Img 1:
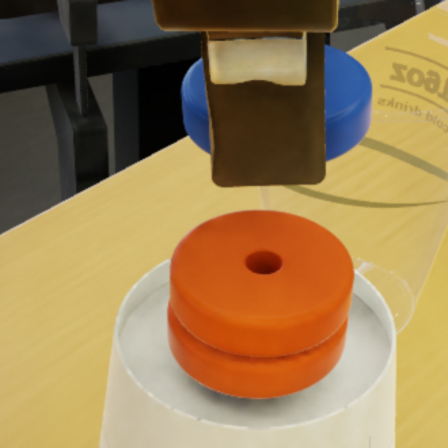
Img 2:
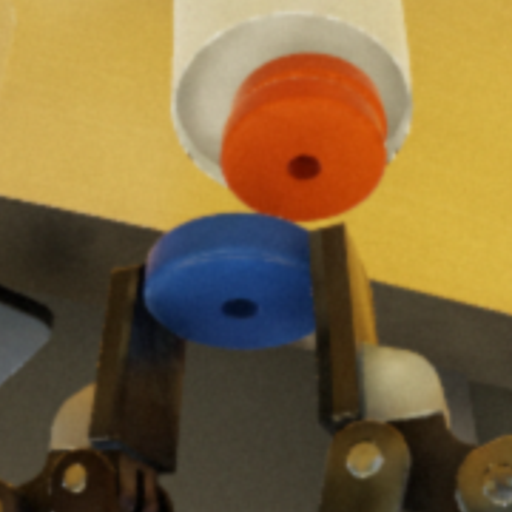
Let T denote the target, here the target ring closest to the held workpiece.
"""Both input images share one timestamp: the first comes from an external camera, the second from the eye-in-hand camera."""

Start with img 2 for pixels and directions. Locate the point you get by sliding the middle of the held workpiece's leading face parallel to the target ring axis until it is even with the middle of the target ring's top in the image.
(244, 180)
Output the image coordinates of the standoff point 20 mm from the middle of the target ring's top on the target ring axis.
(307, 235)
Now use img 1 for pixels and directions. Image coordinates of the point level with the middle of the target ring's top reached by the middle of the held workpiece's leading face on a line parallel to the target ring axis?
(272, 220)
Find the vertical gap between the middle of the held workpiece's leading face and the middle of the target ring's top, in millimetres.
25
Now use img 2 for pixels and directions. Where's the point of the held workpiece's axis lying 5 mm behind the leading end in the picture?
(240, 287)
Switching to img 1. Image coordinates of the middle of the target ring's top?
(263, 261)
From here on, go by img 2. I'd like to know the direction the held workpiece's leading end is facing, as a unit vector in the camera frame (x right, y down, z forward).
[0.02, -0.86, 0.51]
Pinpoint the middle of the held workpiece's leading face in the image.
(241, 266)
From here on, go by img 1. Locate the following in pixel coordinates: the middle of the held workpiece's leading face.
(278, 122)
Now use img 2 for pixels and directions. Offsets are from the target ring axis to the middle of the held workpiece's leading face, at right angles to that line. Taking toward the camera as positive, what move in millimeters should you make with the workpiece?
3 mm
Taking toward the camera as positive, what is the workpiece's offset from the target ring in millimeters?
-3 mm
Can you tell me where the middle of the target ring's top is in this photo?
(304, 168)
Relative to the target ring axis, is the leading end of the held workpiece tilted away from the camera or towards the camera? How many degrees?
4.9° towards
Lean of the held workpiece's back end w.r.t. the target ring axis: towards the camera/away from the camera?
away
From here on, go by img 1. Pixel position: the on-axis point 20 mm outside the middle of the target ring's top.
(268, 181)
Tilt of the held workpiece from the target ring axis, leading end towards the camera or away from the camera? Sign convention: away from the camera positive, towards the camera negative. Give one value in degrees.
-1.4
